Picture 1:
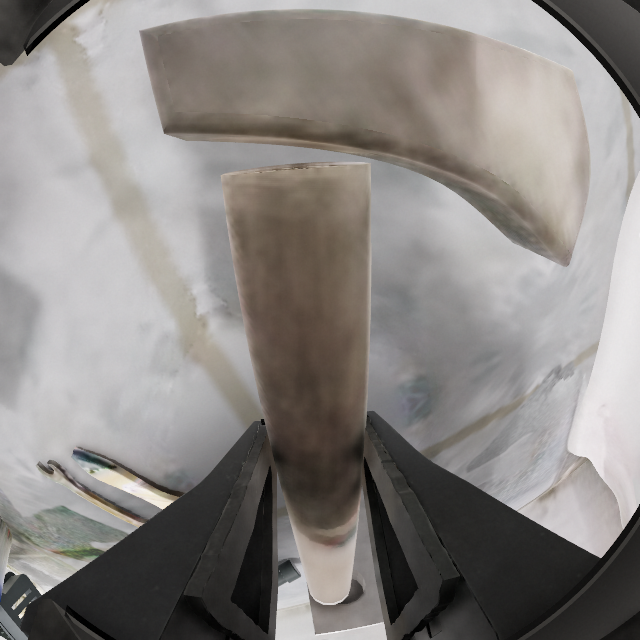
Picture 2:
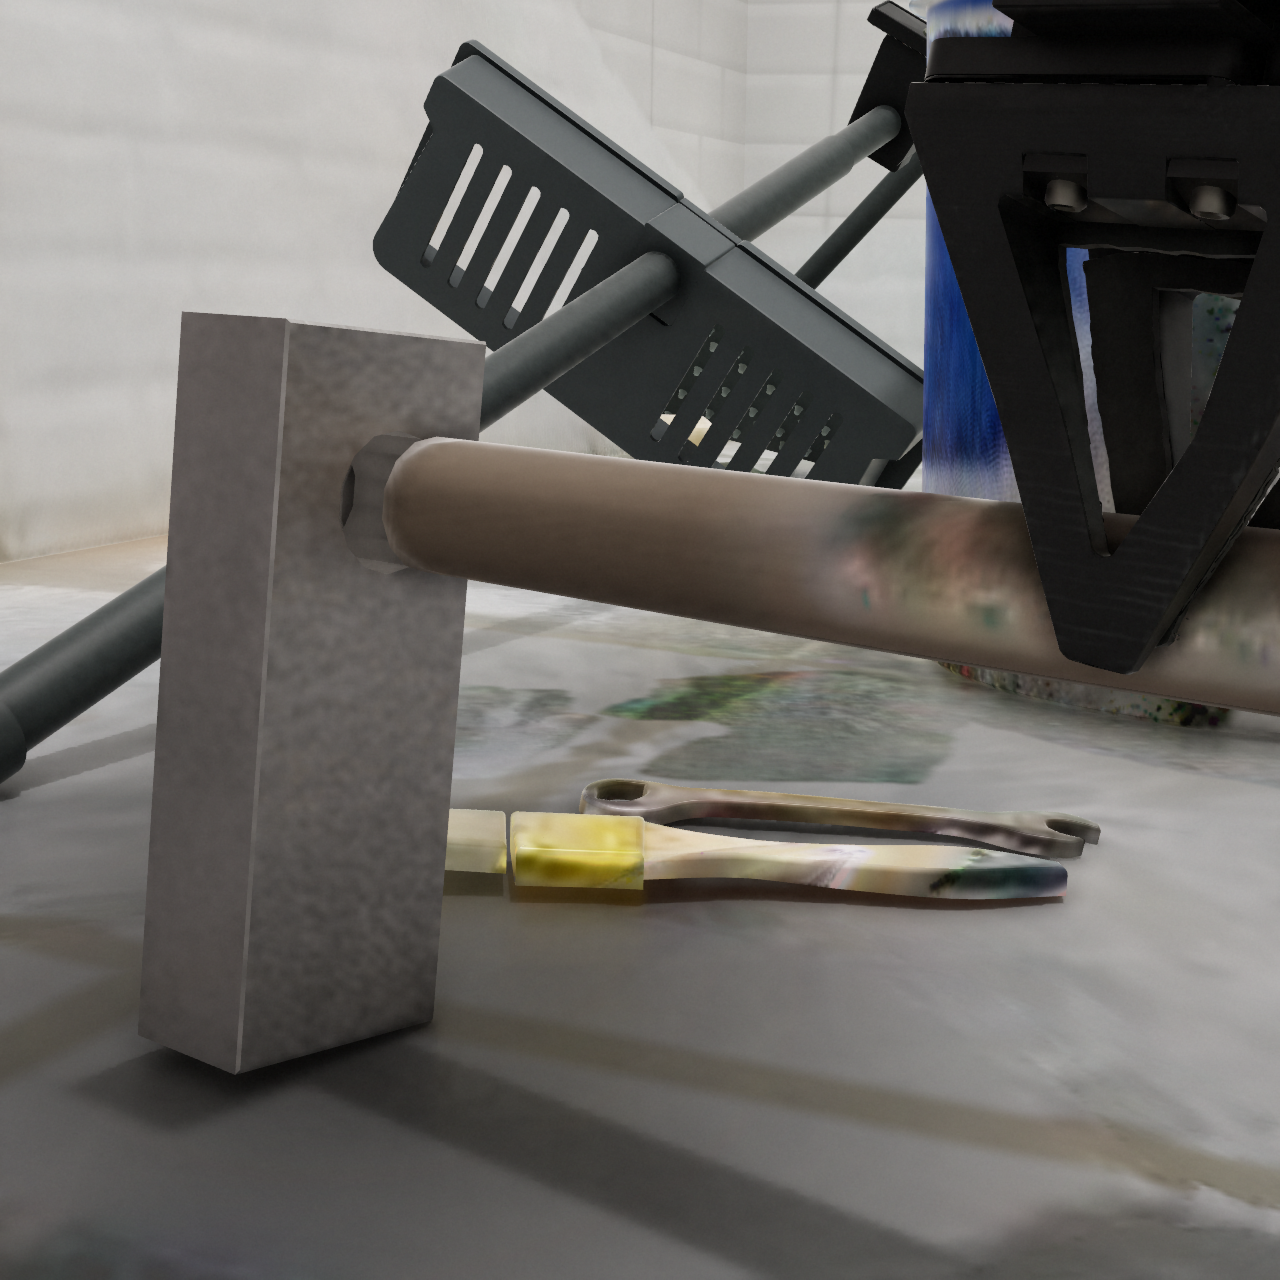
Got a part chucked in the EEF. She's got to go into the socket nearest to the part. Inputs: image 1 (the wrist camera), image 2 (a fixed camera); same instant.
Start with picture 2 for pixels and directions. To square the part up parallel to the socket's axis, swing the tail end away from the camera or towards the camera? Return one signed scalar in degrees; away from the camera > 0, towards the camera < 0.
0

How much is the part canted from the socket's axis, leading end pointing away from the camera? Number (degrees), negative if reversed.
0

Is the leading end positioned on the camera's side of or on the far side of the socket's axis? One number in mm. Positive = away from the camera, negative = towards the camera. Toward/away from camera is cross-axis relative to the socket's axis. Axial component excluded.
8.9

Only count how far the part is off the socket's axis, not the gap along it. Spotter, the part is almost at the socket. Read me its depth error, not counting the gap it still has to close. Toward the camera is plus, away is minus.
-8.9 mm
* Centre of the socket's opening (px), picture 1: (343, 585)
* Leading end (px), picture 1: (329, 587)
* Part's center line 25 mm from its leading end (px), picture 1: (327, 577)
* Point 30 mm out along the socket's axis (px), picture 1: (343, 572)
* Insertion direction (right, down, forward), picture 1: [0.06, 0.87, 0.48]
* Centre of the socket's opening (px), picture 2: (393, 502)
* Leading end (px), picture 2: (429, 504)
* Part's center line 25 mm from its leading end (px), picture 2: (529, 518)
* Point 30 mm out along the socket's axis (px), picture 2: (512, 519)
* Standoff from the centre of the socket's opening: 1.0 mm
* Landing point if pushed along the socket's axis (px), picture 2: (425, 503)
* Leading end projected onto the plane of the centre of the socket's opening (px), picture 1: (329, 587)
